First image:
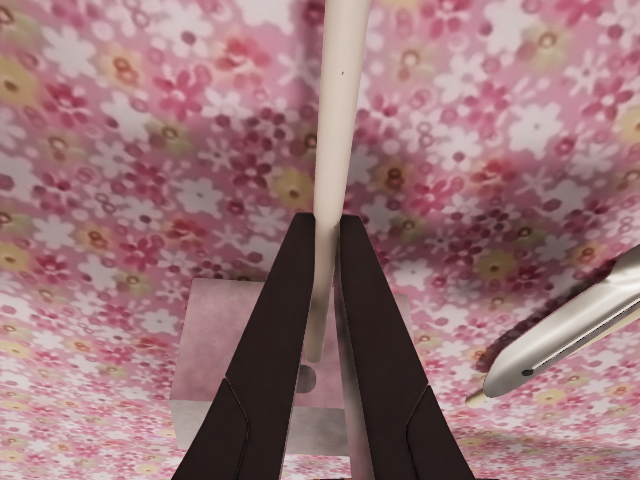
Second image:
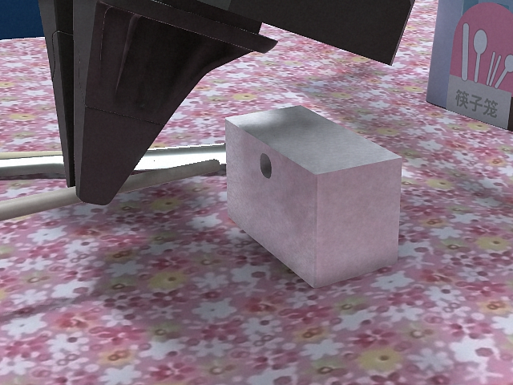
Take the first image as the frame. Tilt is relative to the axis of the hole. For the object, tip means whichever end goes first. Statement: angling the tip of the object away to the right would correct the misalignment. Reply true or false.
false
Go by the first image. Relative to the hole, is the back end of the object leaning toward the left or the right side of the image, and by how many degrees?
Toward the left side, 3 degrees
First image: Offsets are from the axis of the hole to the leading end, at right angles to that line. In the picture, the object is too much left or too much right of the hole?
Too much right
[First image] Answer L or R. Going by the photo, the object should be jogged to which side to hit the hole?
L
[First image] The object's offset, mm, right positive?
2.3 mm
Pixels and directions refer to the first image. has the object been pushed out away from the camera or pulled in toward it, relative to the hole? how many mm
pulled in toward the camera, 2.9 mm
